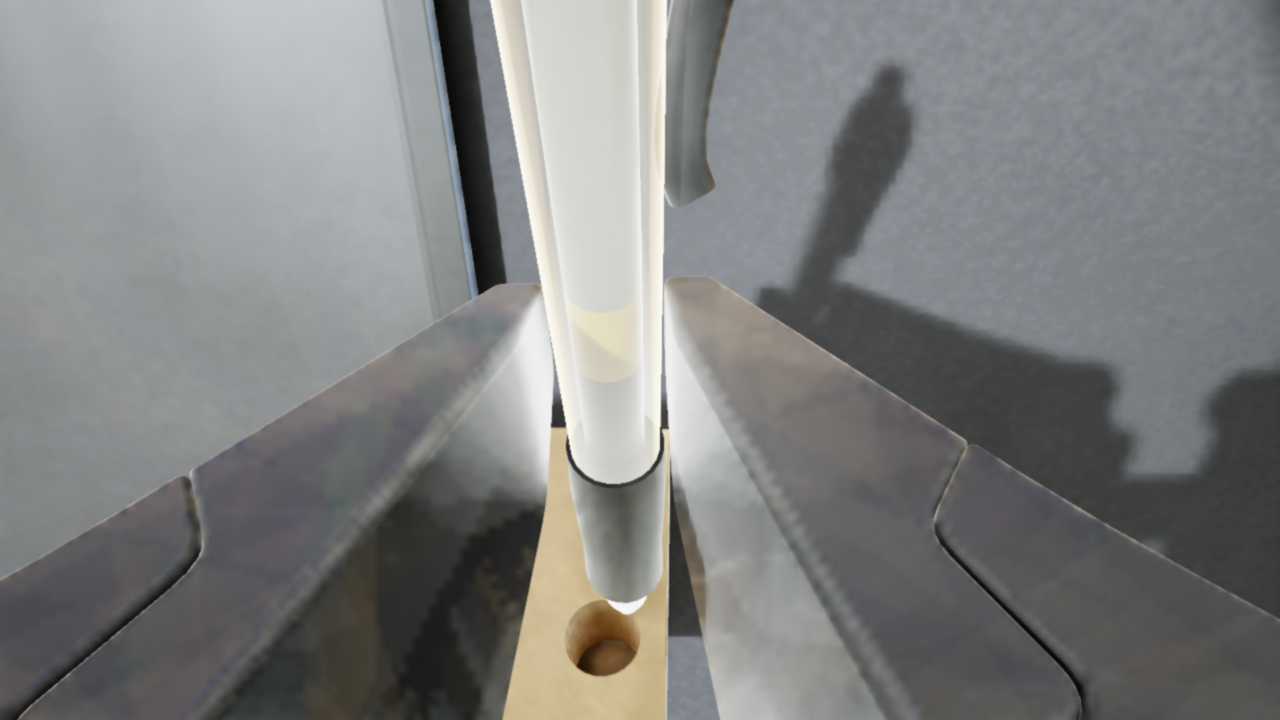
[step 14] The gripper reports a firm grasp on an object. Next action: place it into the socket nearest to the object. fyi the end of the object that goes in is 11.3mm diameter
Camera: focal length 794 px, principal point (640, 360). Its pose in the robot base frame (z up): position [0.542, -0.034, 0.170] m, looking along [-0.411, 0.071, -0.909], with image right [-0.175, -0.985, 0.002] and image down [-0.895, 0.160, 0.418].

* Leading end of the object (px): (627, 603)
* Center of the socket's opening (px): (602, 636)
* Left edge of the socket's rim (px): (564, 643)
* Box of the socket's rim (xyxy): [564, 600, 640, 676]
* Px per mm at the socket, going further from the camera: 5.9
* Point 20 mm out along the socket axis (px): (593, 591)
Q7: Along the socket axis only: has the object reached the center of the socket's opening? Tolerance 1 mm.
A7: No
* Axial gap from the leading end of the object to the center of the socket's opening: 6 mm
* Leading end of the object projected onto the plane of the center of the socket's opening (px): (628, 616)
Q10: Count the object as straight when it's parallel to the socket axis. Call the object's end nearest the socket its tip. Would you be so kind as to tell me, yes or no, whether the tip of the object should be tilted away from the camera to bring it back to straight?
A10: No
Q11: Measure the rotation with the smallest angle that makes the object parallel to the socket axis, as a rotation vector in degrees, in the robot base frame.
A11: [0, 3, 1]
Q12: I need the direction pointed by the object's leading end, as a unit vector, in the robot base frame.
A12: [-0.85, 0.14, -0.51]
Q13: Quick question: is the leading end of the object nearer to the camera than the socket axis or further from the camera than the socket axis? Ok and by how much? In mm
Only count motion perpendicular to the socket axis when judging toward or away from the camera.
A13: Further, 3 mm
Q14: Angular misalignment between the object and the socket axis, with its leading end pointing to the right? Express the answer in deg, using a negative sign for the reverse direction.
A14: 0
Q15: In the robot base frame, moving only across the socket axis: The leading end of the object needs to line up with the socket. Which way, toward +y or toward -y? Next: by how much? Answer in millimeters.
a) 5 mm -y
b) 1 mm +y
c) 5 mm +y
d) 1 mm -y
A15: c
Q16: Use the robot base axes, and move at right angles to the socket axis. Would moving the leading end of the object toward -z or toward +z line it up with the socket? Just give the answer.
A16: +z
